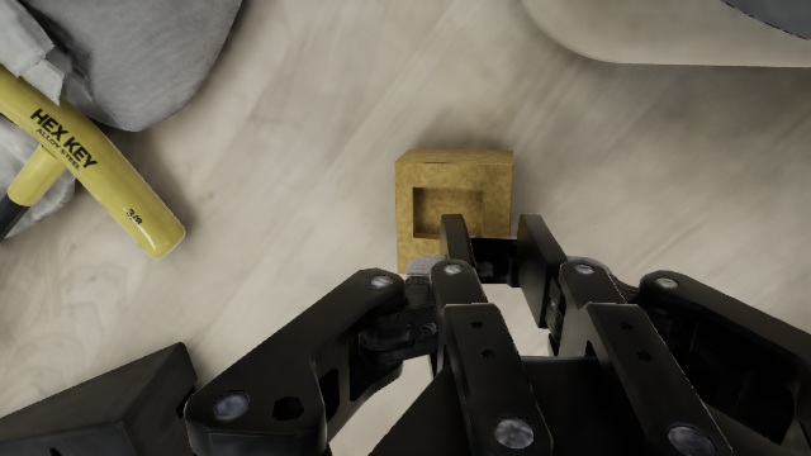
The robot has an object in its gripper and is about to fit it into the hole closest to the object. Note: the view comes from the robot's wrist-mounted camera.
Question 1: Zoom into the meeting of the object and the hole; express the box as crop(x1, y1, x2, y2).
crop(360, 100, 590, 330)
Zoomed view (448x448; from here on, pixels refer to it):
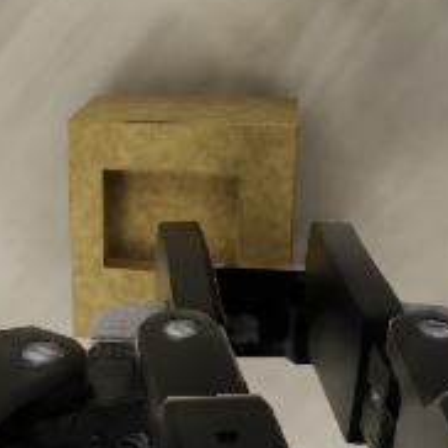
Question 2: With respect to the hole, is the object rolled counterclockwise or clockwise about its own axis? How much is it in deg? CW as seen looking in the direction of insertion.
Clockwise, 0.8 deg
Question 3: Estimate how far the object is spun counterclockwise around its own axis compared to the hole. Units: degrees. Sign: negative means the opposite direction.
-0.8
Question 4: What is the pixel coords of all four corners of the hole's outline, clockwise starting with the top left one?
[101, 168], [239, 172], [236, 275], [103, 268]
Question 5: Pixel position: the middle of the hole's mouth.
[169, 222]
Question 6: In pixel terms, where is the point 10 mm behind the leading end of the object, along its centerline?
[253, 321]
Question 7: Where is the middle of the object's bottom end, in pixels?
[243, 310]
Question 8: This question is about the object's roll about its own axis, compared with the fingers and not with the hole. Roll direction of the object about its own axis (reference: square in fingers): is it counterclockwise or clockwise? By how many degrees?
Counterclockwise, 0.2 deg
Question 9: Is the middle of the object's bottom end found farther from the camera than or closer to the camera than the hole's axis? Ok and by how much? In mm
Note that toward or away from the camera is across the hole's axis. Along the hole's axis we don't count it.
Farther, 8 mm
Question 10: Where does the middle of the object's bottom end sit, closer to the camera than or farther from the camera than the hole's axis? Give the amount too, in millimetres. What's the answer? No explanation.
Farther, 8 mm
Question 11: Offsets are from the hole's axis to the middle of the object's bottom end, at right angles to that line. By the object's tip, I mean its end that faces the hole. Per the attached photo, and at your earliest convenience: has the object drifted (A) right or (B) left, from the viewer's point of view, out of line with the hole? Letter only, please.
A
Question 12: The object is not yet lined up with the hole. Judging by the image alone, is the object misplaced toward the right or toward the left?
Toward the right
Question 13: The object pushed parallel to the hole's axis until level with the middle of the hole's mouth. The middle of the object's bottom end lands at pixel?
[246, 284]
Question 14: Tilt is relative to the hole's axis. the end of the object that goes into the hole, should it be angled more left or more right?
right
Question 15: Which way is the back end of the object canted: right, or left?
It's canted right.
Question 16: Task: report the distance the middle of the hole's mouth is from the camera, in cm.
18.9 cm
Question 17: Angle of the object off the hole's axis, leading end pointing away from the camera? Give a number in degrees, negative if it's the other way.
14.1
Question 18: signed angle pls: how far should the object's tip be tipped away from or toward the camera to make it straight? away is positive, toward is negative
-14.1°
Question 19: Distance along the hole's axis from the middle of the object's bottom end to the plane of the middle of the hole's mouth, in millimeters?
14 mm
